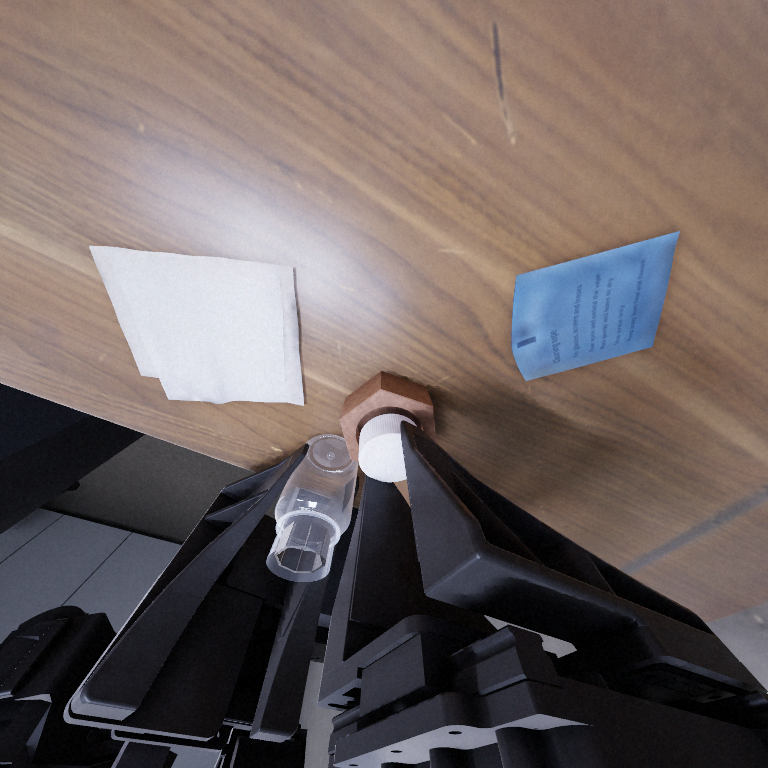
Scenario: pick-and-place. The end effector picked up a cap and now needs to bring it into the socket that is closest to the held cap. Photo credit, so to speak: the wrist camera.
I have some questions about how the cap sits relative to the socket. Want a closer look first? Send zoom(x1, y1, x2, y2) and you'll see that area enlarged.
zoom(310, 350, 450, 490)
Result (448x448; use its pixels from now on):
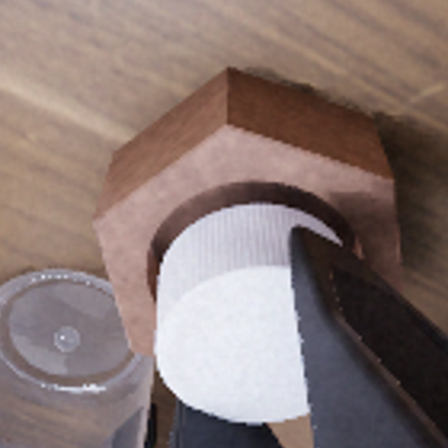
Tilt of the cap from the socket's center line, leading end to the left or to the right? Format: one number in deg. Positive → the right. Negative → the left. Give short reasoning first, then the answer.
Leading end at (255, 281)
10 mm back along its center line: (259, 319)
If it were straight, that would be at (256, 317)
The difference has a component of 3.0 px to the right
At about 5.52 px/mm, that's 3.0 / 5.52 = 0.5 mm
Its back end leans asin(0.5 / 10) = 3° that way, so its leading end points to the left
Final answer: -3
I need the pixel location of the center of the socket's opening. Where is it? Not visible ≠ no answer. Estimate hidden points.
(254, 273)
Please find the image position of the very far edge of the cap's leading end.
(257, 351)
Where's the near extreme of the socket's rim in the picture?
(251, 180)
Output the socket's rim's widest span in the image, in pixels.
217
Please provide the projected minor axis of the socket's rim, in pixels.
172
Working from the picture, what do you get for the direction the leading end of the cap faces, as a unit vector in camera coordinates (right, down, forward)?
[-0.05, -0.47, 0.88]
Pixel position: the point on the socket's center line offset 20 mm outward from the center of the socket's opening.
(256, 347)
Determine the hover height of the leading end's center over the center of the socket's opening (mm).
2.6
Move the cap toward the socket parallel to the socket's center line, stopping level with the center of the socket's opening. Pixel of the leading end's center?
(254, 273)
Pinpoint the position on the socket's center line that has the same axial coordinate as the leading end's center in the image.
(254, 281)
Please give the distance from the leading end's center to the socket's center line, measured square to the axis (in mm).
0.1
